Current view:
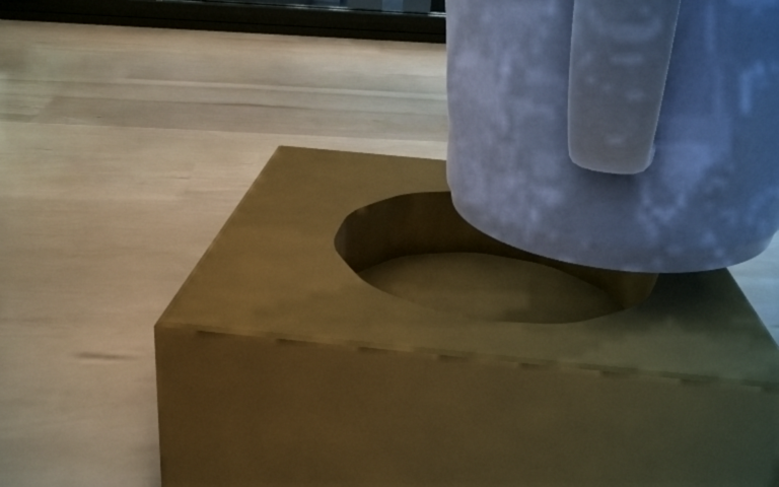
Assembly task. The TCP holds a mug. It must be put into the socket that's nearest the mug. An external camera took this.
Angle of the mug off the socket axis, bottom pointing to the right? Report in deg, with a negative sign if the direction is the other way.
1
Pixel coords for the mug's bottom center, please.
(606, 206)
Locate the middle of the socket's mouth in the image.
(494, 246)
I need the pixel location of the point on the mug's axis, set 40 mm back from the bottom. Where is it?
(634, 20)
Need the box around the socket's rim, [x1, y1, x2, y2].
[334, 190, 657, 323]
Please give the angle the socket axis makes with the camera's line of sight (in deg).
67°
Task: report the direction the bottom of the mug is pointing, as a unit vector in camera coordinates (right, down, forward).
[-0.04, 0.92, 0.40]
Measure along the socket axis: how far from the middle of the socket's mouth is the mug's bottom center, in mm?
12.8 mm
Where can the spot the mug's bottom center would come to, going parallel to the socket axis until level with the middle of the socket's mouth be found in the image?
(597, 259)
